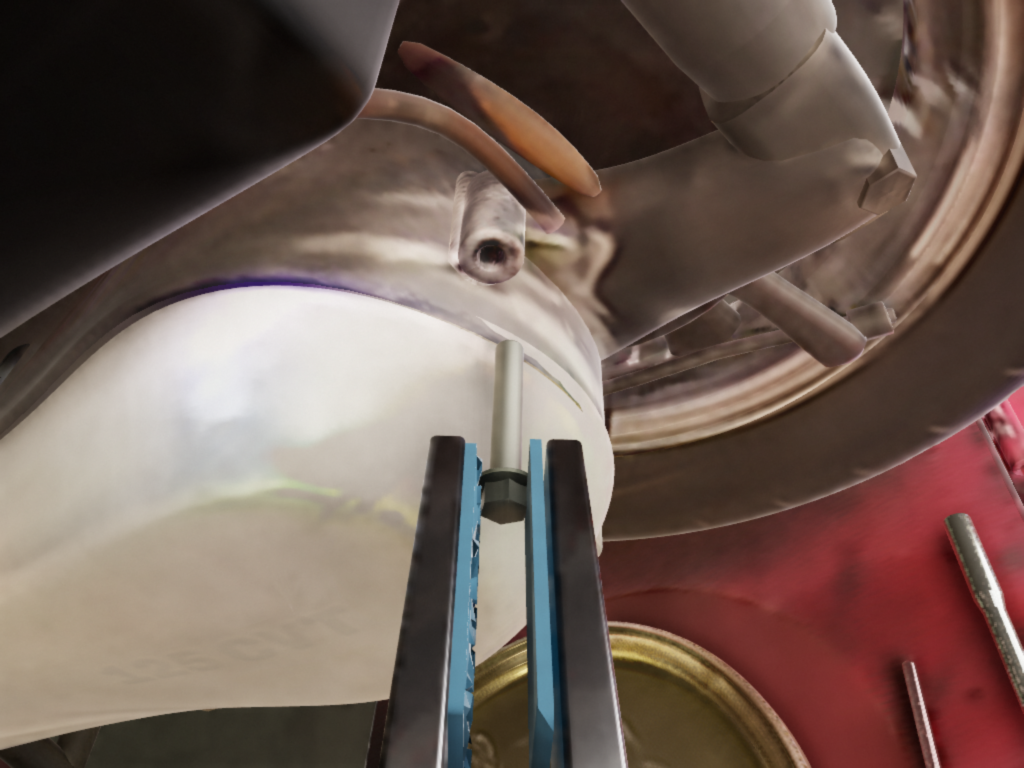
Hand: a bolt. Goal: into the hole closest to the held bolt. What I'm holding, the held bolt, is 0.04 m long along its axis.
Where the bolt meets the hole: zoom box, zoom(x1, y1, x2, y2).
zoom(330, 200, 630, 500)
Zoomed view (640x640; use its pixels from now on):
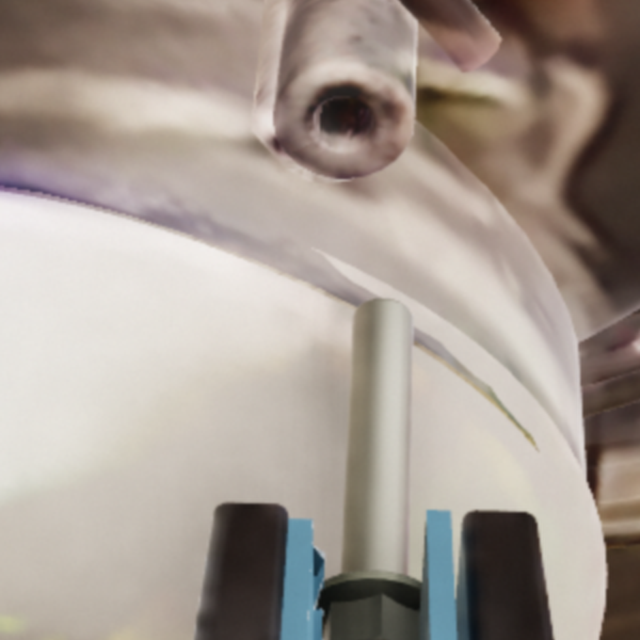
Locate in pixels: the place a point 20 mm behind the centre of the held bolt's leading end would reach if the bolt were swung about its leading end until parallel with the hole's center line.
(372, 461)
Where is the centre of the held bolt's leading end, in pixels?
(383, 314)
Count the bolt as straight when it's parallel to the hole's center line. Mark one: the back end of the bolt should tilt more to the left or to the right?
left
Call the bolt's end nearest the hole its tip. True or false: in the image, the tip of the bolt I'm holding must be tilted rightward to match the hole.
True
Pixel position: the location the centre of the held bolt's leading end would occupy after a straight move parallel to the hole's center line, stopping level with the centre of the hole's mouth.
(393, 178)
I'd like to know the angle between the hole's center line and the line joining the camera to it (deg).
36
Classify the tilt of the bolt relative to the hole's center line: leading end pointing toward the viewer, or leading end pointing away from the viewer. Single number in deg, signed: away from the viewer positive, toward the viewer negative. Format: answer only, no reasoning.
-7
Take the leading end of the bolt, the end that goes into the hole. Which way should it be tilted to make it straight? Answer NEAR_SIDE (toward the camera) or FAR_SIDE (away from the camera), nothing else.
FAR_SIDE
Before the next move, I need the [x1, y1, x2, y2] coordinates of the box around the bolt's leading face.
[352, 294, 413, 334]
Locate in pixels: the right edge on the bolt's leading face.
(413, 316)
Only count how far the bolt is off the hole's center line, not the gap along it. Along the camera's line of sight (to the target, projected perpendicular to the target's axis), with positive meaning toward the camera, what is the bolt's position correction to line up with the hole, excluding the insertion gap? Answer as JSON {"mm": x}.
{"mm": 6}
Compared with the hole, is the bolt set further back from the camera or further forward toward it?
Further back
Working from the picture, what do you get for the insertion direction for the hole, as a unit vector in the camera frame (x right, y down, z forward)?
[0.05, -0.69, 0.72]
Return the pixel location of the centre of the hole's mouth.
(343, 124)
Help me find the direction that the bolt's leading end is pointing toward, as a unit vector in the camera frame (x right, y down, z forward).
[0.02, -0.77, 0.63]
